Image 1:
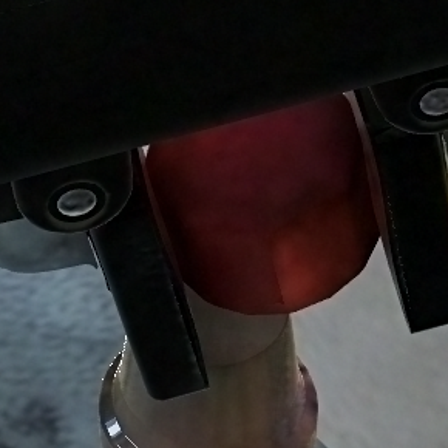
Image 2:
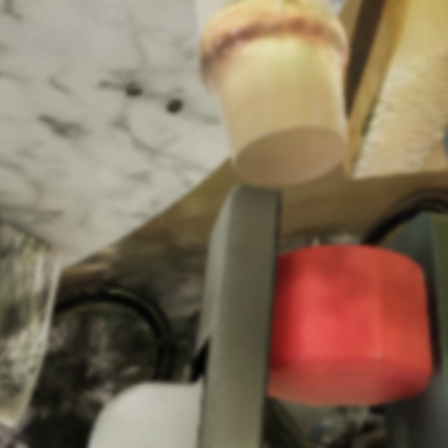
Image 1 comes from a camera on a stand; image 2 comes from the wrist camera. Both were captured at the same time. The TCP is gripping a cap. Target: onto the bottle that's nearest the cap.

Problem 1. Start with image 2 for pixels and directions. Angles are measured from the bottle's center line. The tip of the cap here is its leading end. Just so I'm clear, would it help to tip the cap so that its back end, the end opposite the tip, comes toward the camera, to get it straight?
No
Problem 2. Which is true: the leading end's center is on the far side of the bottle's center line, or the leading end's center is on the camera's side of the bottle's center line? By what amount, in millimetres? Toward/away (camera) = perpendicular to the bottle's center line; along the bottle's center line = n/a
Far side, 6 mm
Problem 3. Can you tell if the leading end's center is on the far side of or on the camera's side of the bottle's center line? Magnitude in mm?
Far side, 6 mm
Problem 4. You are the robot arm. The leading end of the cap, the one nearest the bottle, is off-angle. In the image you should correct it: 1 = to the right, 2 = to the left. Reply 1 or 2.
2
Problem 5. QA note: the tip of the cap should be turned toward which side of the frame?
Left
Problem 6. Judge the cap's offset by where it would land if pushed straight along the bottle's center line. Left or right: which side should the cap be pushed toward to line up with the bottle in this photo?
left
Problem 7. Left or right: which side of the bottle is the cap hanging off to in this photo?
right
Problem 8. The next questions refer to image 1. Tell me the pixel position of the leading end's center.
(274, 225)
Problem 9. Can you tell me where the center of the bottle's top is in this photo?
(210, 305)
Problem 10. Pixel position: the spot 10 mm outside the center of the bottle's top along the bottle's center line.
(213, 248)
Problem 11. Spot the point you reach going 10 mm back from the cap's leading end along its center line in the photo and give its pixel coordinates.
(260, 170)
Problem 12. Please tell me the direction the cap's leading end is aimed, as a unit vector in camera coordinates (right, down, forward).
[0.18, 0.59, 0.79]
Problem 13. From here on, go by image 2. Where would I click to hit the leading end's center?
(340, 279)
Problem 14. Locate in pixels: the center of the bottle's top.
(291, 158)
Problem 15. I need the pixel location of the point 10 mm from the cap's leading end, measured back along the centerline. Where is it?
(341, 349)
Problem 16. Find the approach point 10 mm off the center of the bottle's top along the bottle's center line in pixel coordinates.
(302, 217)
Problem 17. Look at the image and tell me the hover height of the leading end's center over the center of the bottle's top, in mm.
18 mm
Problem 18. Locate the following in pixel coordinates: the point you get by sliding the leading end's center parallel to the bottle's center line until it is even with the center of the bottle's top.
(318, 171)
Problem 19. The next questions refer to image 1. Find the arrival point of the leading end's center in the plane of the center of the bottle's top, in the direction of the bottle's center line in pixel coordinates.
(268, 327)
